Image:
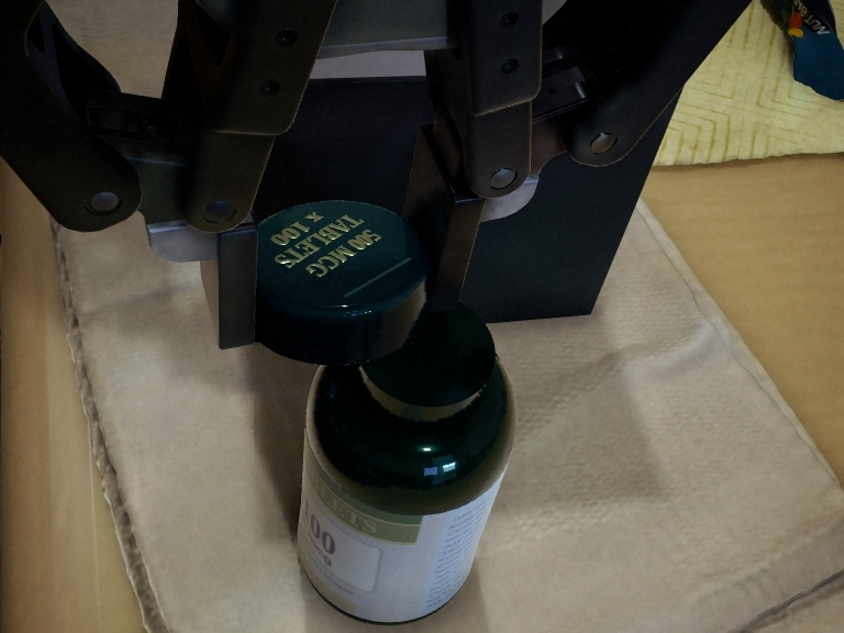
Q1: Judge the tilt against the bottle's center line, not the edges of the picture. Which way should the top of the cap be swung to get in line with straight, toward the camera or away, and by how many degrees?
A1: Toward the camera, 12°
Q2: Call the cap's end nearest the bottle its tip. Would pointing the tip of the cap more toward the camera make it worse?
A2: Yes
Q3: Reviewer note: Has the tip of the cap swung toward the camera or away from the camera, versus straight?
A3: The tip has swung 12° toward the camera.
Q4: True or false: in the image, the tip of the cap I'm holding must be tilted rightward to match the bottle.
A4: False
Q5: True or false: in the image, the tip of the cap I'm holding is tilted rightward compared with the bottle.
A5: True
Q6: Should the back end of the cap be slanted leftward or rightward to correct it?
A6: It should be slanted rightward.
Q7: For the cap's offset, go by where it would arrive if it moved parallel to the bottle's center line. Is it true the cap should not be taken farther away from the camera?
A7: Yes
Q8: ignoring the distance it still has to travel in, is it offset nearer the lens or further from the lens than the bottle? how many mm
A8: further from the lens, 2.9 mm
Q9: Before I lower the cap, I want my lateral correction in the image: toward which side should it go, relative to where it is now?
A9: The right.
